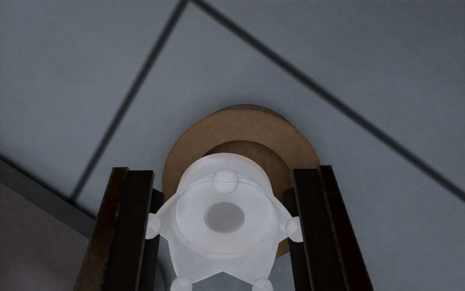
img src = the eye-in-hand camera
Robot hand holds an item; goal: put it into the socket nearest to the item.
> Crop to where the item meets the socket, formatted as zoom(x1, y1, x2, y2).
zoom(150, 50, 380, 280)
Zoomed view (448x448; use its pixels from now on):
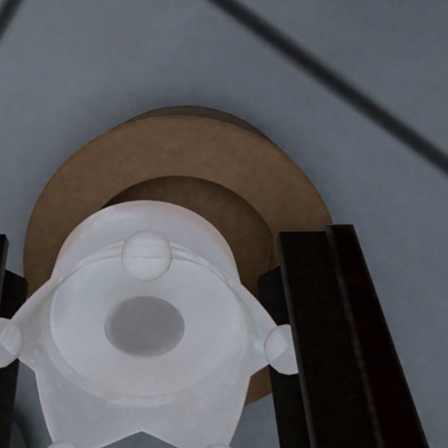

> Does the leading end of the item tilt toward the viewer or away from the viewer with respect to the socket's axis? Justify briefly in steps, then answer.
If it were straight, the item would be seen about 23° from end-on
It's seen about 34° from end-on
Its back end leans 34 - 23 = 11° away from the viewer, so its leading end points toward the viewer
So: Toward

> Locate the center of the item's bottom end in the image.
(146, 282)

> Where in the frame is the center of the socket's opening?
(177, 276)

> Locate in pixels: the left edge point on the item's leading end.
(55, 268)

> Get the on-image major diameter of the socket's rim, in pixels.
205 px

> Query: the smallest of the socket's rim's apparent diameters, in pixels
192 px

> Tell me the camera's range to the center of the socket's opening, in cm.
11.7 cm

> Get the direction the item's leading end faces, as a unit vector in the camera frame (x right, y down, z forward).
[-0.01, -0.40, 0.92]

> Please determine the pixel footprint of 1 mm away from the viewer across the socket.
4.3

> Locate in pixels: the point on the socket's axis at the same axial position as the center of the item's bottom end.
(176, 285)

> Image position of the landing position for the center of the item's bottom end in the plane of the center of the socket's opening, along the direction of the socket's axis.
(148, 273)
